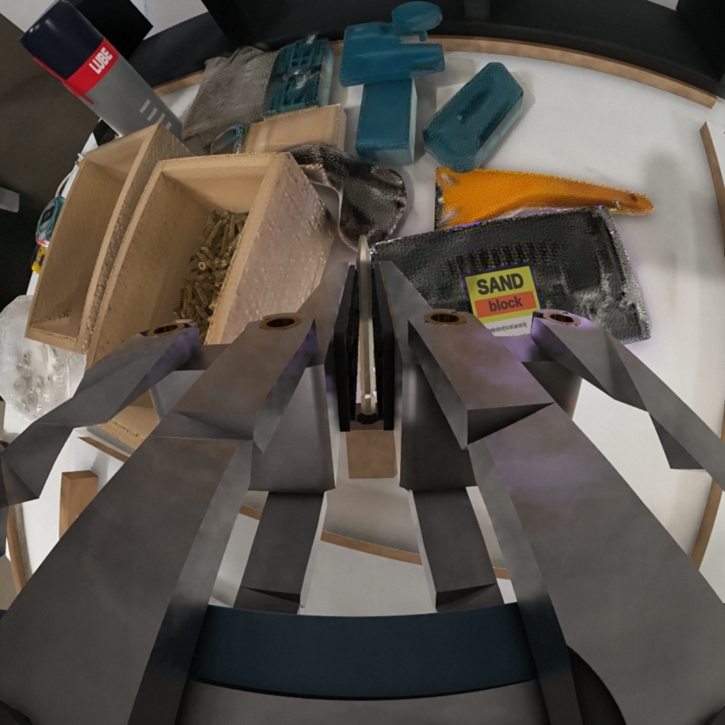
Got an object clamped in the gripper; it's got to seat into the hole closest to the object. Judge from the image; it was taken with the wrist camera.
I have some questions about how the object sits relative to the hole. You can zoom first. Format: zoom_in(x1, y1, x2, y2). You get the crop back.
zoom_in(320, 320, 440, 440)
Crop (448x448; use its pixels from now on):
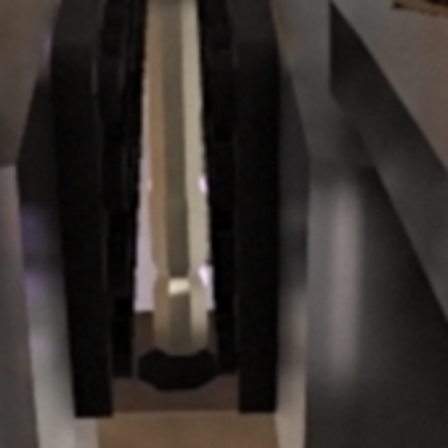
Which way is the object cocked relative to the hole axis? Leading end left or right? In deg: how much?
0°
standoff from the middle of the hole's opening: 2.1 mm
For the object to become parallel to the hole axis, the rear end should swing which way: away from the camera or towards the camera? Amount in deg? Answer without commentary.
away, 5°
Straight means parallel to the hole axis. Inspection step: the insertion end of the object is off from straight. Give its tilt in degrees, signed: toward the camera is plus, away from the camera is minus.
-5°
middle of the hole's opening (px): x=178, y=367
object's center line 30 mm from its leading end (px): x=173, y=105
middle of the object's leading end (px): x=181, y=338
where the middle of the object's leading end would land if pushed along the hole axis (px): x=181, y=353
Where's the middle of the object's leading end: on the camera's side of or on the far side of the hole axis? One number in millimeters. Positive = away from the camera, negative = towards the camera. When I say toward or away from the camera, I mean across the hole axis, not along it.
2.6
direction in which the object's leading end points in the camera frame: [0.03, 0.86, 0.52]
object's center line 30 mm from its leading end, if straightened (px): x=174, y=94
